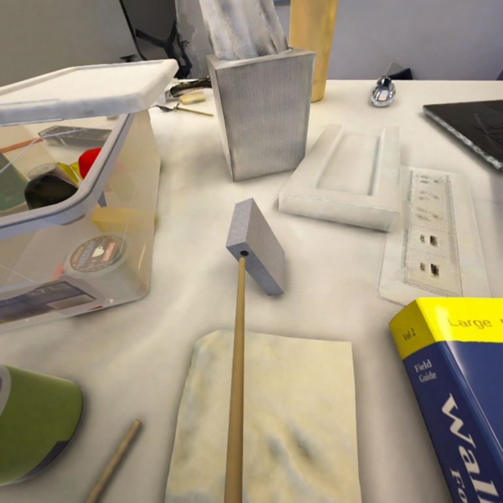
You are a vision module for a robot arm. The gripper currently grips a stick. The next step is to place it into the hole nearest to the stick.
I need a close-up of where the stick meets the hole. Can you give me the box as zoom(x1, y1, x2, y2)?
zoom(200, 220, 300, 320)
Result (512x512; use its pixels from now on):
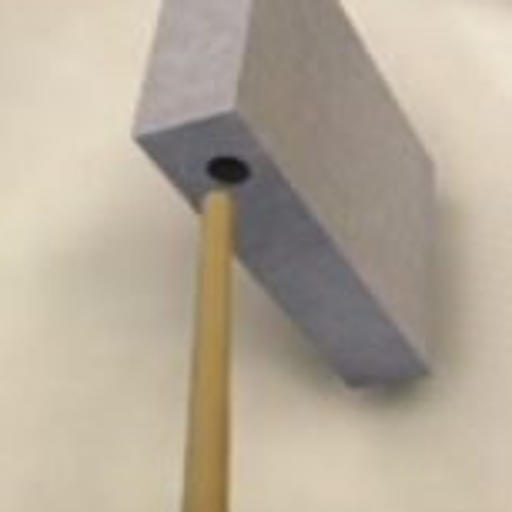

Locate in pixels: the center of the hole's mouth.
(228, 170)

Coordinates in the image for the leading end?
(216, 200)

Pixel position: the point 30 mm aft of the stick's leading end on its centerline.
(209, 395)

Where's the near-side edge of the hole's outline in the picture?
(230, 156)

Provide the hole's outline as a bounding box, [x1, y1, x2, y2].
[206, 156, 250, 184]

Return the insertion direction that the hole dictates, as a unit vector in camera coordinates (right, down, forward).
[0.10, -0.77, 0.63]

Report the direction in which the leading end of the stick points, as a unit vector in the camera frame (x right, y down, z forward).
[-0.01, -0.66, 0.75]

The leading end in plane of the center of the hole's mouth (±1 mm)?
no

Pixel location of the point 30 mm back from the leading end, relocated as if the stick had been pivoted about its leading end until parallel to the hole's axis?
(181, 418)

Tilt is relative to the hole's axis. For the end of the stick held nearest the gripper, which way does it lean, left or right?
right

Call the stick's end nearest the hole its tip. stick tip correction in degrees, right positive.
5

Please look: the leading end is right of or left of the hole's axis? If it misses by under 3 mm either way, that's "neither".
neither

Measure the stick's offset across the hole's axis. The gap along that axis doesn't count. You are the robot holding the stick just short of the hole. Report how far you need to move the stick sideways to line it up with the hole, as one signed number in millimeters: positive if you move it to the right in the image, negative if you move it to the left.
+0.9 mm

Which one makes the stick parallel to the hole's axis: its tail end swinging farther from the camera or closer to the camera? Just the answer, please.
farther

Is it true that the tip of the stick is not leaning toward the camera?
Yes

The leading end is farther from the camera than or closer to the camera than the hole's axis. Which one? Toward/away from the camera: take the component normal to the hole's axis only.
closer

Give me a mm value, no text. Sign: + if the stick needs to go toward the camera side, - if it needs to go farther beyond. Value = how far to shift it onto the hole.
-3.2
